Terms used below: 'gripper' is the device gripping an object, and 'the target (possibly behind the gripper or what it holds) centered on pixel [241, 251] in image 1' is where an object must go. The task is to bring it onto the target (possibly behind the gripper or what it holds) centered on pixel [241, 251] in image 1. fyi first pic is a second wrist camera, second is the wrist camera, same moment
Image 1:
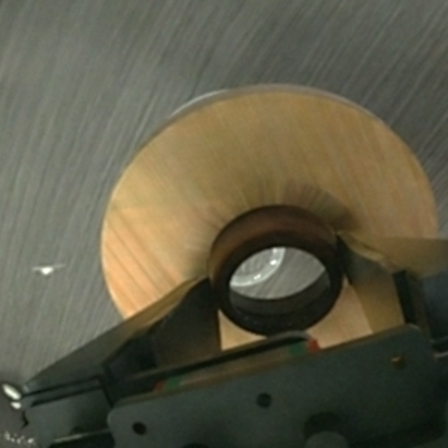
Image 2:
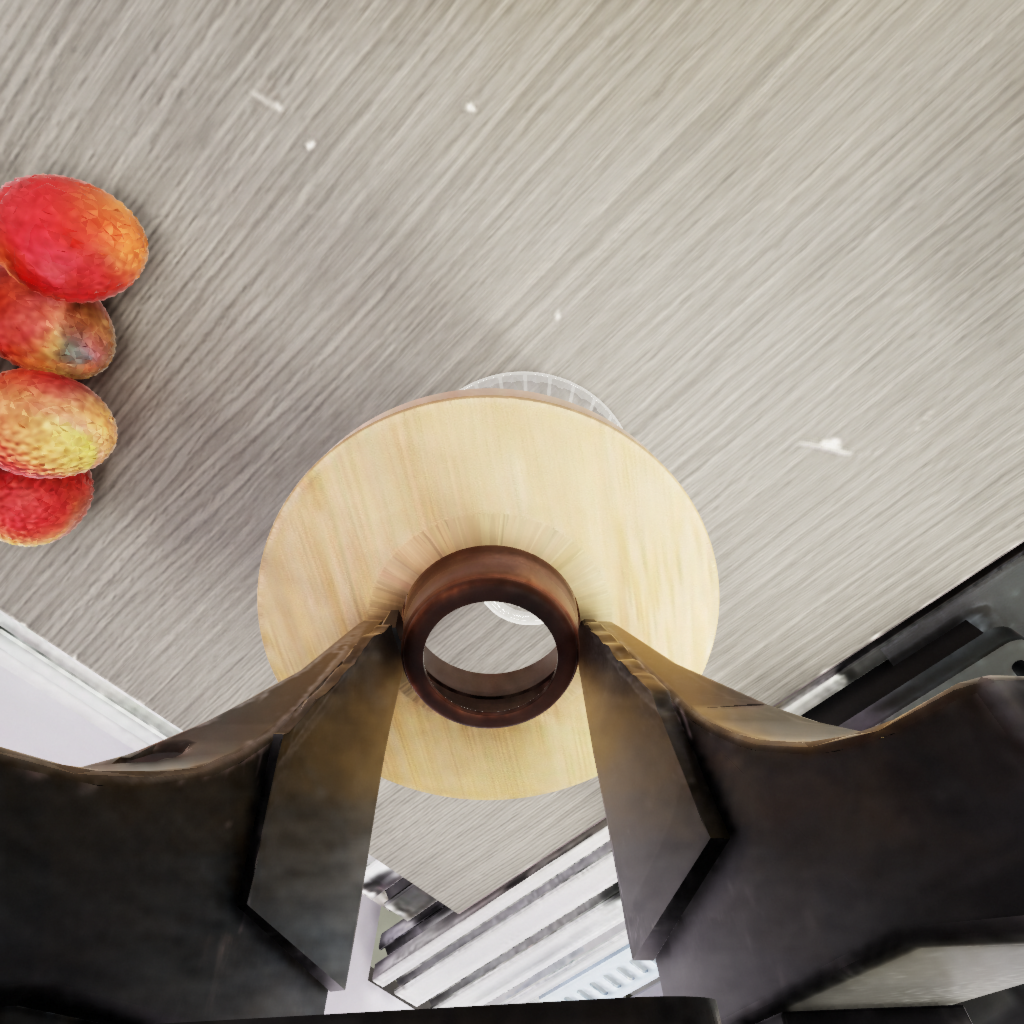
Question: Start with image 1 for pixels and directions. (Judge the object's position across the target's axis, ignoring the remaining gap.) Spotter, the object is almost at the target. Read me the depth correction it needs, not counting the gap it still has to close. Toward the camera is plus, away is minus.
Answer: -5.0 mm
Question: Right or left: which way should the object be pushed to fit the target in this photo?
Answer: It should be pushed to the left.
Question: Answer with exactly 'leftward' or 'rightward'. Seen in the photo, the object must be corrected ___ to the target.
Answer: leftward
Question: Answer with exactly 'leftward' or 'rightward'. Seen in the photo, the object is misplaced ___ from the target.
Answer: rightward
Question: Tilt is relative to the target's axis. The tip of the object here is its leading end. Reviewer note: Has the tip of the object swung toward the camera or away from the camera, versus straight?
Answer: The tip has swung 2° toward the camera.
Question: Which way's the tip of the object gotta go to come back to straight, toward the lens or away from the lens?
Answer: Away
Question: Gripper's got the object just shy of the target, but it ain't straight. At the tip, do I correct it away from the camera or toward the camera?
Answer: Away
